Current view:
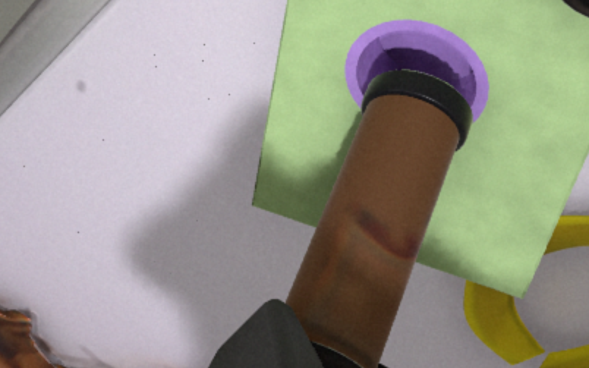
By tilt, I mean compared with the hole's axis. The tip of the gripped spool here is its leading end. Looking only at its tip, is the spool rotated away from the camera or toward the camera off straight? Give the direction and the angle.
Toward the camera, 17°
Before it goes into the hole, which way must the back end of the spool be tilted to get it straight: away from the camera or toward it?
The back end must be tilted 17° toward the camera.
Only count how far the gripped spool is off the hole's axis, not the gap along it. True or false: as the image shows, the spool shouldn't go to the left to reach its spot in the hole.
False
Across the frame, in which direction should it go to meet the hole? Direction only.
left
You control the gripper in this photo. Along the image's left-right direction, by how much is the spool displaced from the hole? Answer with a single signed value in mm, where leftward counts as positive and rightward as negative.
-2 mm
